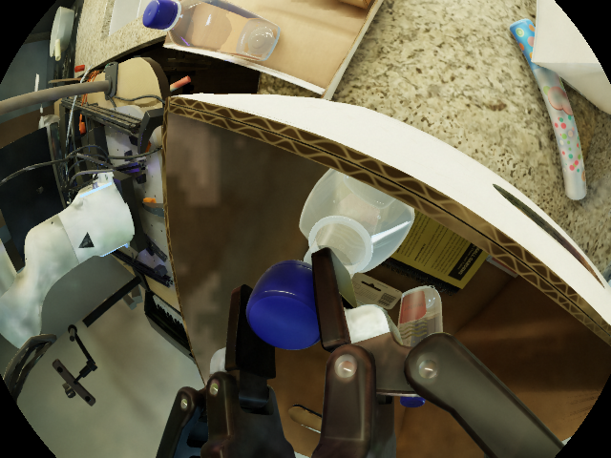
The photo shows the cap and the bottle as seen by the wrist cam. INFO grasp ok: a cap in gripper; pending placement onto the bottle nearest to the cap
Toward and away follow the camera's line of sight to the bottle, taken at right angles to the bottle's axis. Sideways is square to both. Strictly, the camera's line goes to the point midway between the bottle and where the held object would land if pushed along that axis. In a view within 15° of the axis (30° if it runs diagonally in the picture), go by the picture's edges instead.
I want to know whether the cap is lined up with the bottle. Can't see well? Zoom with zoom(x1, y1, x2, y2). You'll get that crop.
zoom(230, 200, 410, 380)
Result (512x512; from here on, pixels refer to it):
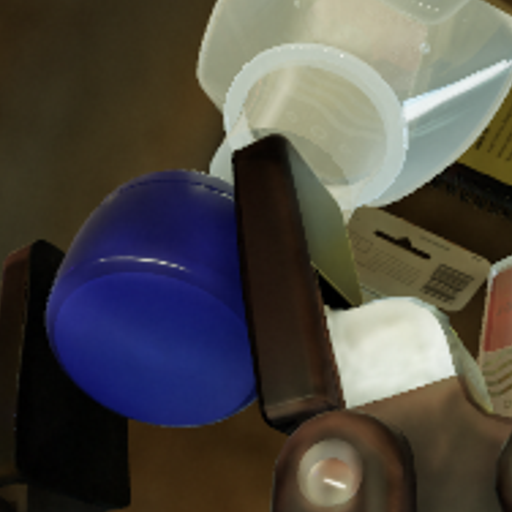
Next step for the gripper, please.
Swing the cap's tail end 9 degrees left and 14 degrees to the far side, pivoting on its leading end. Move the cap 7 mm right and 10 mm to the near side. Then slide it straight on.
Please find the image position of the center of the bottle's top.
(279,194)
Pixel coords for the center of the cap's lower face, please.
(187,257)
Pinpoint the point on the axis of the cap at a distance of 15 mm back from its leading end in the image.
(166,320)
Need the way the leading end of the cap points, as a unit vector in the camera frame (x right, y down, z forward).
[0.15, -0.32, 0.93]
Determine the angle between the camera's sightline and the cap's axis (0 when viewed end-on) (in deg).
36
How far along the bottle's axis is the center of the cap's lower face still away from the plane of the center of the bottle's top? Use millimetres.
12 mm
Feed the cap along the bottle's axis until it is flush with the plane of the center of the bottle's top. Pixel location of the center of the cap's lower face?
(219,210)
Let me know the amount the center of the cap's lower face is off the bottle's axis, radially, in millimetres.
12
